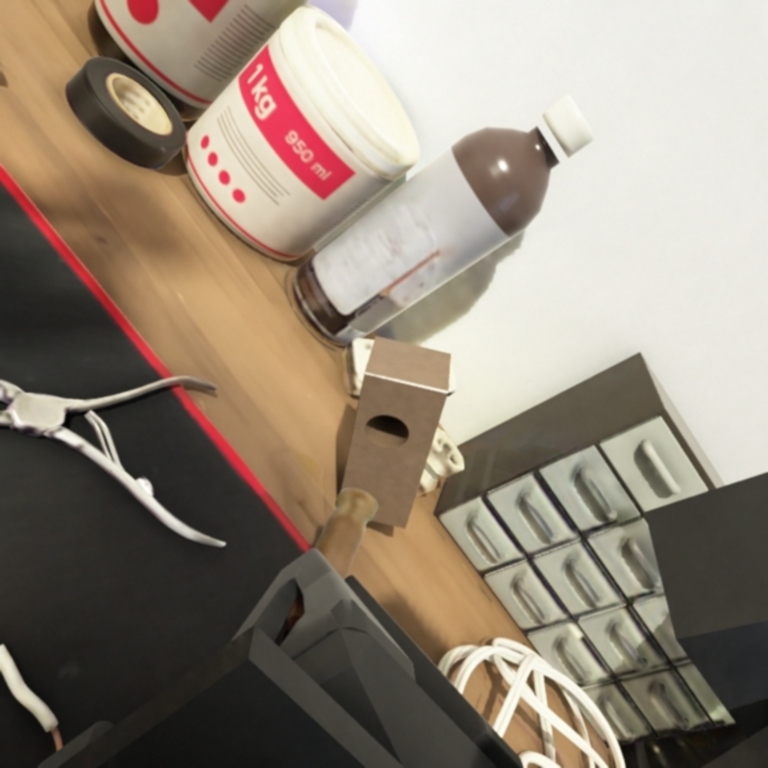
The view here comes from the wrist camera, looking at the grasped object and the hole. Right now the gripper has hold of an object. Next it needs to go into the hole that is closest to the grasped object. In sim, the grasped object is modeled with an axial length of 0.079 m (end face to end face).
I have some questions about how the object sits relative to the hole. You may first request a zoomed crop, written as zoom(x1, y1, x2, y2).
zoom(210, 380, 520, 690)
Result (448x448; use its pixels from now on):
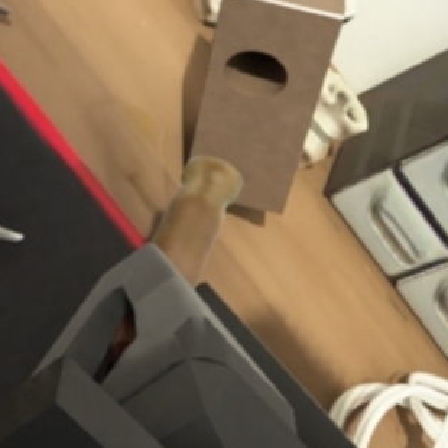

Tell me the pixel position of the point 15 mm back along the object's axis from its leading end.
(196, 217)

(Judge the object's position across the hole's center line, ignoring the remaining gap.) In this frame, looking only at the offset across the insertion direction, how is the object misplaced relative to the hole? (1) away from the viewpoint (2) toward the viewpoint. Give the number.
2

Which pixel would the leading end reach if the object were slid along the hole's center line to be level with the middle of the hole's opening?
(244, 53)

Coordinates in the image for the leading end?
(215, 172)

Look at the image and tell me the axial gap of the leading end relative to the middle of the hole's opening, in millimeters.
51

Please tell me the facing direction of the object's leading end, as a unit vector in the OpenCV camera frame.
[0.28, -0.57, 0.77]

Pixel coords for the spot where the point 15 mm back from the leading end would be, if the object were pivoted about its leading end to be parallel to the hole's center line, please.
(204, 217)

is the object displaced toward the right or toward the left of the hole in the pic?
toward the left

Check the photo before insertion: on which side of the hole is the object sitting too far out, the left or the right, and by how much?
The left, 5 mm

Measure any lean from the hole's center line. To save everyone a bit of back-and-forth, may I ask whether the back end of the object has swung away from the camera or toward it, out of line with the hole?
Away

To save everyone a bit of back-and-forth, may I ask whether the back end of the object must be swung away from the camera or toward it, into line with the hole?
Toward

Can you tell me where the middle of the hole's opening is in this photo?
(255, 74)

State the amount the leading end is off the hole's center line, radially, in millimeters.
9
